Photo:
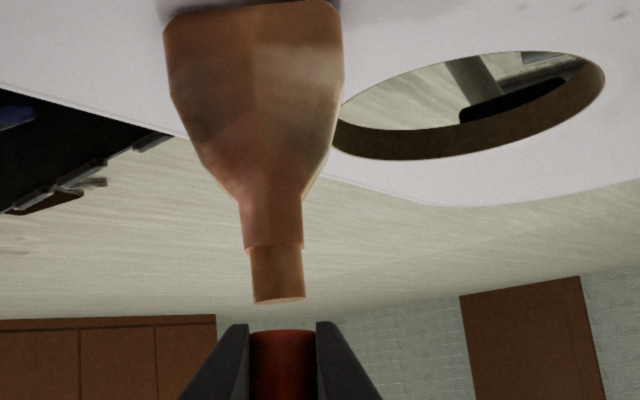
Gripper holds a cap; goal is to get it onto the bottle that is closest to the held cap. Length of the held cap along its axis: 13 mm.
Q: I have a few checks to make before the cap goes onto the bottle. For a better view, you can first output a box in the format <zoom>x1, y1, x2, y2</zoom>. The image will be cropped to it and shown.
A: <zoom>190, 240, 350, 400</zoom>
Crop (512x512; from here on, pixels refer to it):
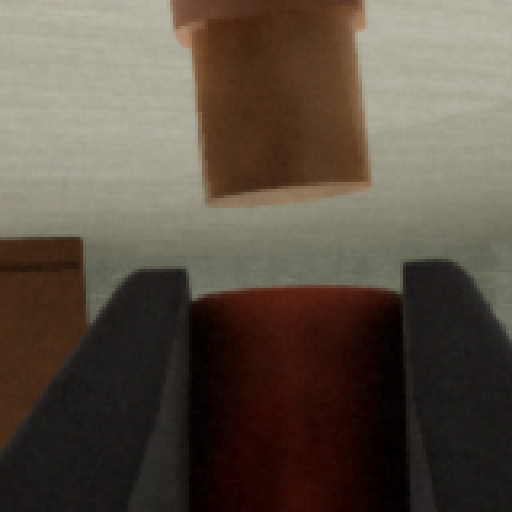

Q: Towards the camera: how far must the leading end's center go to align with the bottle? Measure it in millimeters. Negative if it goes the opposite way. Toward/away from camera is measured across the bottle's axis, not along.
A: -0.3

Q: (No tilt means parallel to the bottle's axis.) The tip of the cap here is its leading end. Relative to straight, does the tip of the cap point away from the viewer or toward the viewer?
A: away

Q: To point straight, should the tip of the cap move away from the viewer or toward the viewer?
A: toward

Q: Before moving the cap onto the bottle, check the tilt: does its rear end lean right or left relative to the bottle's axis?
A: left
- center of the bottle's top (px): (288, 195)
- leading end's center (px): (297, 295)
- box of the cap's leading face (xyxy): [180, 282, 412, 307]
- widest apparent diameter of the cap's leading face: 232 px
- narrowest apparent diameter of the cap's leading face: 24 px
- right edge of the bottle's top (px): (373, 186)
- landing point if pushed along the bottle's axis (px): (287, 195)
